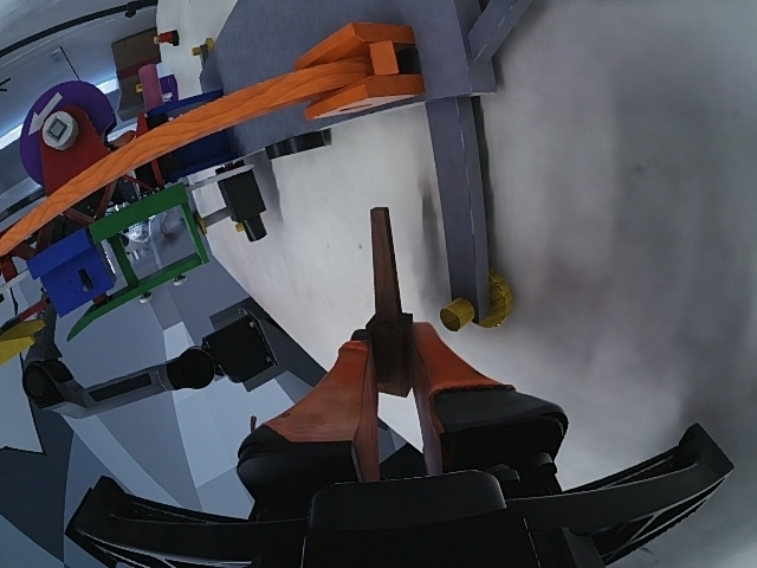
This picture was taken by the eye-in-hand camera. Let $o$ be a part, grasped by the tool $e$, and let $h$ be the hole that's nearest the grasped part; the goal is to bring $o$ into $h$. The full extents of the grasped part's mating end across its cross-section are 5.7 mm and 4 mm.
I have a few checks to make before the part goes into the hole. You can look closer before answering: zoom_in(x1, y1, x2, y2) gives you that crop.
zoom_in(210, 60, 490, 340)
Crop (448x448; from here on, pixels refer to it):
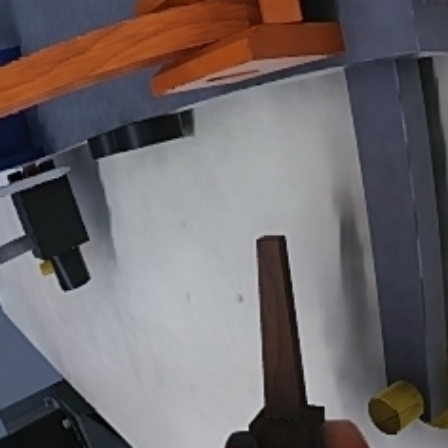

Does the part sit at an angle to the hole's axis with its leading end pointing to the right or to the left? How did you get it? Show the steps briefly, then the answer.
Leading end at [270, 236]
30 mm back along its center line: [283, 375]
If it were straight, that would be at [299, 370]
The difference has a component of 16.3 px to the left
At about 4.65 px/mm, that's 16.3 / 4.65 = 3.5 mm
Its rear end leans asin(3.5 / 30) = 7° that way, so its leading end points to the right
Final answer: right

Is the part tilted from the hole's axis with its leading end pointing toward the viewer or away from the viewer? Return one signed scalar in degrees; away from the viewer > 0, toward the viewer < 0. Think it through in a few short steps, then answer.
If it were straight, the part would be seen about 103° from end-on
It's seen about 101° from end-on
Its rear end leans 103 - 101 = 2° toward the viewer, so its leading end points away from the viewer
Final answer: 2

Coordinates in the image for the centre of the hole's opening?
[231, 75]

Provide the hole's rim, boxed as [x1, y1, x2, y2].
[205, 69, 255, 81]

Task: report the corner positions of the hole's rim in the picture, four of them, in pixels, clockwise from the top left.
[205, 80], [254, 69], [255, 71], [208, 81]

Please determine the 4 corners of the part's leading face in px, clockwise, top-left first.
[254, 239], [263, 234], [286, 234], [278, 239]

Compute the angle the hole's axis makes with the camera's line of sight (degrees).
85

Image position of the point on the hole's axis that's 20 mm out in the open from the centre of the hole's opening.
[254, 178]

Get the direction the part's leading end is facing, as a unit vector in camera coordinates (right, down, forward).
[-0.09, -0.91, -0.41]

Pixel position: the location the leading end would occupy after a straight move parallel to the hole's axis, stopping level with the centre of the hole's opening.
[234, 75]

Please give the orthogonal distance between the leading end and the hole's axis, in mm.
1.7
